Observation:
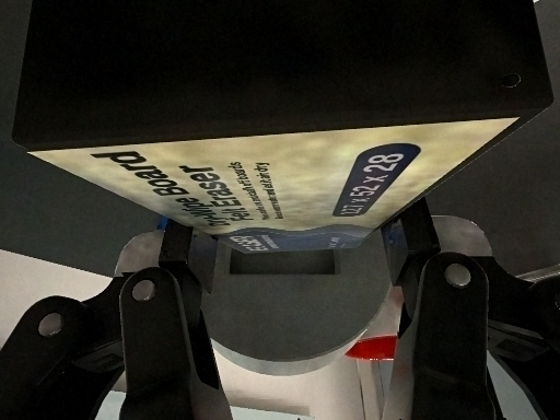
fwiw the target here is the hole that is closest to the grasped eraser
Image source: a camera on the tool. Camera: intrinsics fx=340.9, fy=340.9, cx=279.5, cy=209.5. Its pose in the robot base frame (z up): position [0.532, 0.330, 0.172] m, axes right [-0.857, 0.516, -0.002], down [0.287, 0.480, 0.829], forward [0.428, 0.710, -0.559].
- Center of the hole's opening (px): x=282, y=242
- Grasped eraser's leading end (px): x=298, y=218
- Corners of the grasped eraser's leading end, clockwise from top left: x=242, y=190, x=352, y=184, x=358, y=248, x=243, y=253
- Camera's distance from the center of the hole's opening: 17.7 cm
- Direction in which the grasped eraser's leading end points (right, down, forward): [0.08, 0.21, 0.97]
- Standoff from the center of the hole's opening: 2.3 cm
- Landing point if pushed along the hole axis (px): x=296, y=242
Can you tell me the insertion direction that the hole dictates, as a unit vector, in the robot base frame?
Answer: [0.52, 0.85, 0.00]
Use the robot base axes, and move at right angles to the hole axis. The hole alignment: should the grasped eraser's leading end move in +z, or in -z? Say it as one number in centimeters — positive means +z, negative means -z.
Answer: 0.0
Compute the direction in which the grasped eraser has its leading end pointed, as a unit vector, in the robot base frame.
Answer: [0.41, 0.83, -0.37]
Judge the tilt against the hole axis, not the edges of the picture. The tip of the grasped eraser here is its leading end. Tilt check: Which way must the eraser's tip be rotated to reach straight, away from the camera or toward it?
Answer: The tip must be rotated 22° toward the camera.
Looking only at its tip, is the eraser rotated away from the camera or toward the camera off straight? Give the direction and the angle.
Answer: Away from the camera, 22°
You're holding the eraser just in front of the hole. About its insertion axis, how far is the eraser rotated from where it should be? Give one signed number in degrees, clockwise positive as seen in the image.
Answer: -2°
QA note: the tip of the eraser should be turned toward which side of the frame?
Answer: Left
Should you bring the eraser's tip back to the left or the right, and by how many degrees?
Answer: The left, 3°
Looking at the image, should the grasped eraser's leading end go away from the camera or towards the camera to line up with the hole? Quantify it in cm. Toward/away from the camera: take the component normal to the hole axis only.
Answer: 0.1 cm towards
